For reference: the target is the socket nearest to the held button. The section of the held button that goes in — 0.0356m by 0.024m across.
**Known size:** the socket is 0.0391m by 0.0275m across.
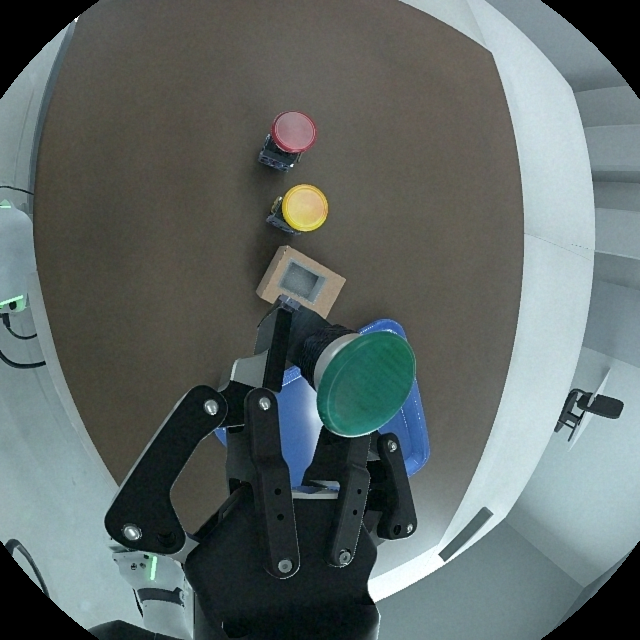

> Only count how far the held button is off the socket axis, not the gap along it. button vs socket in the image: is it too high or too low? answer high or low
low
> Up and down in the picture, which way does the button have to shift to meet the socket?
Up
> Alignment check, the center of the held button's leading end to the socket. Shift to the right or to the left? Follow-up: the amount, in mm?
37.7 mm right
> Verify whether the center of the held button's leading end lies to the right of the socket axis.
No
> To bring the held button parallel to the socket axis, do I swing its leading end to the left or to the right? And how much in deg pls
5 degrees right
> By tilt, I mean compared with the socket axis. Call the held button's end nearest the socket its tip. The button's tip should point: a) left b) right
b
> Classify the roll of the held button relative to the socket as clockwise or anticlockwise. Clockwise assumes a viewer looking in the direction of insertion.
Clockwise
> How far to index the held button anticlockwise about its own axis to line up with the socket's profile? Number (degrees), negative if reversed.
11
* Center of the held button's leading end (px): (291, 327)
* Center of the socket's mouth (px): (302, 281)
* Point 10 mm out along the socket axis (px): (305, 283)
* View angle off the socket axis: 18 degrees
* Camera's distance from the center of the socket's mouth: 25.7 cm
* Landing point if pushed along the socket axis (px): (263, 297)
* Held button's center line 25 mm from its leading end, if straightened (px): (303, 341)
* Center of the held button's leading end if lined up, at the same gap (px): (351, 301)
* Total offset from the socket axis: 39.8 mm
